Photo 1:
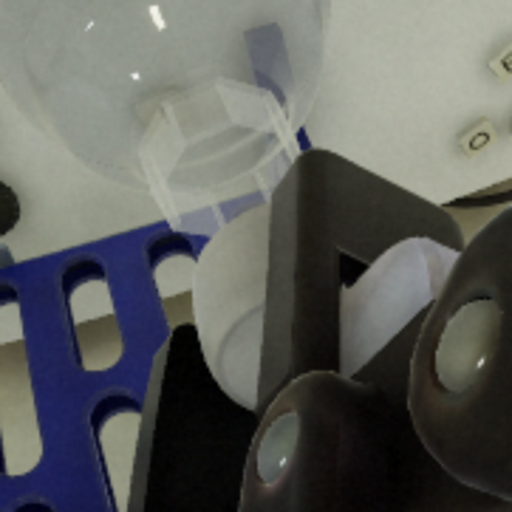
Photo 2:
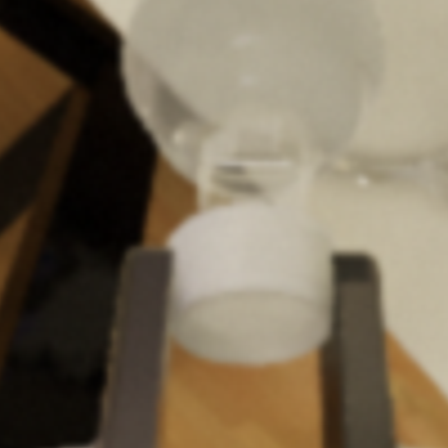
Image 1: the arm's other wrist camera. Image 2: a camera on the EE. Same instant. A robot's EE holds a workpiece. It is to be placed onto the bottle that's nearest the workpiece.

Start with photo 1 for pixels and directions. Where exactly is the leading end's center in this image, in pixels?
[303, 280]
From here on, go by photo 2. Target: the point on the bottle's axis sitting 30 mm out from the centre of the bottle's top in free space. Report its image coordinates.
[252, 329]
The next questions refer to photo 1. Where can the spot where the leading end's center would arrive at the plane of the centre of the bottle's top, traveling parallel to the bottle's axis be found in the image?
[258, 185]
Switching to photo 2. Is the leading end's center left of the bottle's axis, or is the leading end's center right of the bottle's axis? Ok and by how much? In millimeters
Left, 0.1 mm
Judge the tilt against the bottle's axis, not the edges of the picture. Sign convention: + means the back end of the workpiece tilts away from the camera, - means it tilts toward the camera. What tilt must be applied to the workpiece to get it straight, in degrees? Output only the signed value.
-13
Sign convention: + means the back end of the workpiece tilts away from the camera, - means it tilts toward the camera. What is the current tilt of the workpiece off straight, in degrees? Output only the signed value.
+13
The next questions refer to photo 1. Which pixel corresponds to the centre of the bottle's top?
[231, 181]
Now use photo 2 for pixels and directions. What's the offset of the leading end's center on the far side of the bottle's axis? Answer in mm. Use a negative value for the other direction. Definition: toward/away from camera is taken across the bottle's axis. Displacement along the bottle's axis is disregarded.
-4.4
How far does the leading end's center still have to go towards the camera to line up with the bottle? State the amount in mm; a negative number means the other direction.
-4.4
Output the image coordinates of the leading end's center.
[252, 251]
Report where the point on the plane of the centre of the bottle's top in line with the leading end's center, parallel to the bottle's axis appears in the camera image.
[254, 175]
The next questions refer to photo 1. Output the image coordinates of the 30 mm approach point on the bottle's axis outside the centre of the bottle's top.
[306, 348]
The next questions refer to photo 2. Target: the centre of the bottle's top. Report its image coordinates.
[254, 192]
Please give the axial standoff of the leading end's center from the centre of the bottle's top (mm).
18.6 mm
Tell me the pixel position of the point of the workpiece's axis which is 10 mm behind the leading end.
[252, 310]
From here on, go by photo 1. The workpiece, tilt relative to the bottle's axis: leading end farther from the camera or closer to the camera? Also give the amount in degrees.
Farther, 9 deg
